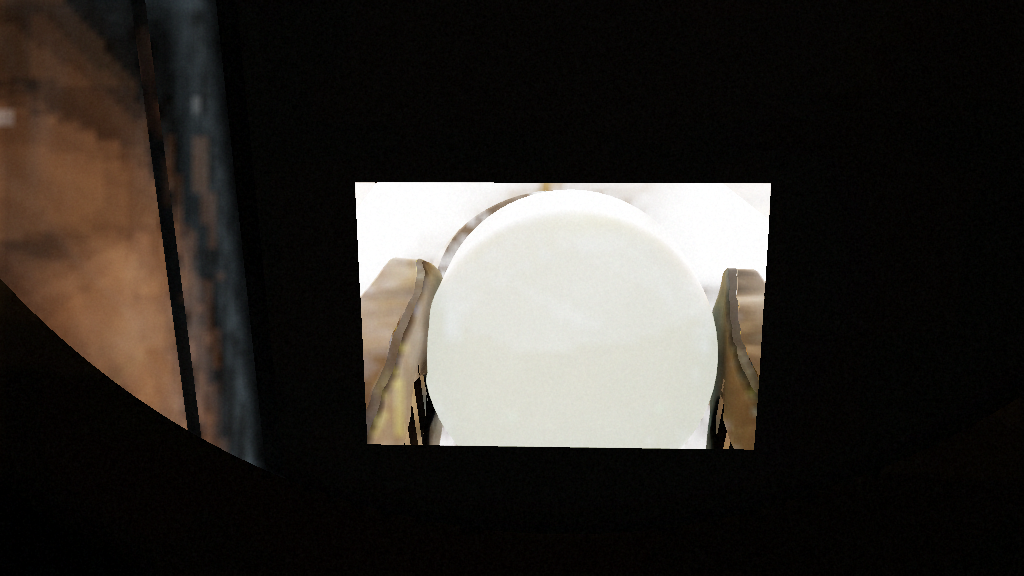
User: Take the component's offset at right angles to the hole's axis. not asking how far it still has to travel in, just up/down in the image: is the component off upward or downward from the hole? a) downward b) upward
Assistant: b

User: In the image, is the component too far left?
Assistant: No

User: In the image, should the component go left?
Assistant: Yes

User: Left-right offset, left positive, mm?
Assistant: -1.5 mm
